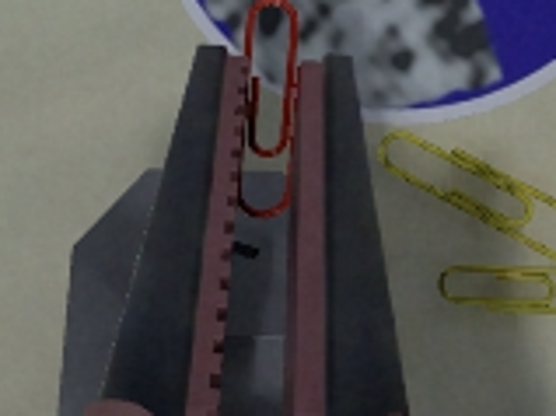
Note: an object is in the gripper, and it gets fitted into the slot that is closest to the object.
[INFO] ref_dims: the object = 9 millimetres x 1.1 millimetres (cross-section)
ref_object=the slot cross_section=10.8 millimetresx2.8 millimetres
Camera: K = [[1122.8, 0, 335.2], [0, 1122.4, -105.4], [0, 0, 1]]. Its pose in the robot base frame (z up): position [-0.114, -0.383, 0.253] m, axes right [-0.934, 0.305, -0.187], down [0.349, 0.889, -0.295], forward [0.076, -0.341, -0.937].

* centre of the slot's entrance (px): [227, 244]
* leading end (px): [261, 218]
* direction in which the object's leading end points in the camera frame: [-0.09, 0.98, 0.17]
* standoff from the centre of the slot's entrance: 1.4 cm
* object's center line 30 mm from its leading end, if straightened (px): [288, 35]
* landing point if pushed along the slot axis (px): [249, 295]
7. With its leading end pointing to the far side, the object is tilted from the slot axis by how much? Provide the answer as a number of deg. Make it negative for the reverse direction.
-10
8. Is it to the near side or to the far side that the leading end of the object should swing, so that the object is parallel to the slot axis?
far side
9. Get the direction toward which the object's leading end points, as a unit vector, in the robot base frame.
[0.44, 0.79, -0.43]
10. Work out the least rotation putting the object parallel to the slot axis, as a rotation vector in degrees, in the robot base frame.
[-8, 2, -5]
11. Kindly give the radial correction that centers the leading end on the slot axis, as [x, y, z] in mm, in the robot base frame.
[3.3, -9.0, -7.9]
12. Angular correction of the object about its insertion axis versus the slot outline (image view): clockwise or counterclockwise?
clockwise
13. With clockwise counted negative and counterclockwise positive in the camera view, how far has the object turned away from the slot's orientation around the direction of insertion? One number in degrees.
+22°
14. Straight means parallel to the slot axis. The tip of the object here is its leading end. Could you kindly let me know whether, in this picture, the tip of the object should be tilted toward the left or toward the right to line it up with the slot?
The tip should be tilted toward the left.
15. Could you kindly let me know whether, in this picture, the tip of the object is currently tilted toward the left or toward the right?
The tip is tilted toward the right.
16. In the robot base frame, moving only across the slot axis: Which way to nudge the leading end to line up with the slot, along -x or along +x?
+x
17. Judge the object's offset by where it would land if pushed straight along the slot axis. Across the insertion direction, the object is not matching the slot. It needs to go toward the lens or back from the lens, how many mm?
Back from the lens, 12 mm.
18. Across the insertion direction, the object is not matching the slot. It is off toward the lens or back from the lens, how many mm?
Toward the lens, 12 mm.
